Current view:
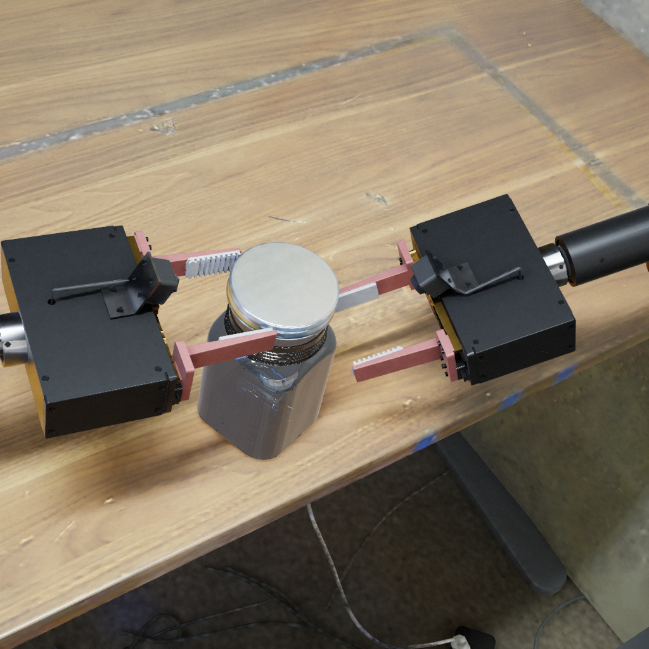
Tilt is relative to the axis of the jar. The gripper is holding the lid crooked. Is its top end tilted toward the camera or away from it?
toward
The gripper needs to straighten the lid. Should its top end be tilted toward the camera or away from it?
away
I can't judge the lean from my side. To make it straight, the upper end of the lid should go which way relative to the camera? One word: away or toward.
away
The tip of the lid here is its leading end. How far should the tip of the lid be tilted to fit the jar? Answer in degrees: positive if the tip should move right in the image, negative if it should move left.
+2°
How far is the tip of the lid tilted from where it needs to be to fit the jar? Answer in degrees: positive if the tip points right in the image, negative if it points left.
-2°
